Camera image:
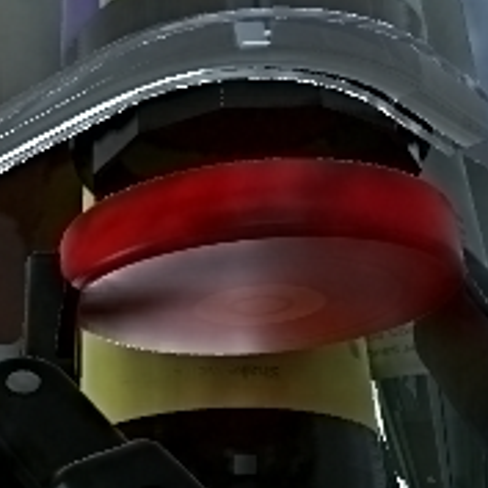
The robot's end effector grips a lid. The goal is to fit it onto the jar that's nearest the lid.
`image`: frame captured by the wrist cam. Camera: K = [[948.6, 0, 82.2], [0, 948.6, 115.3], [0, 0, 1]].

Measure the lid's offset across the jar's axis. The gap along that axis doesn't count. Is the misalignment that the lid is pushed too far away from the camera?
No
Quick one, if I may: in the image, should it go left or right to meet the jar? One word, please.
right
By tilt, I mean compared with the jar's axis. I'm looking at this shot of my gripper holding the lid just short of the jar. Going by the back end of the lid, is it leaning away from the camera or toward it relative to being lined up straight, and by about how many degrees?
Away from the camera, 3°
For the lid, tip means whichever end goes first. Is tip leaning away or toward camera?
toward
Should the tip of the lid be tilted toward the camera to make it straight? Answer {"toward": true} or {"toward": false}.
{"toward": false}
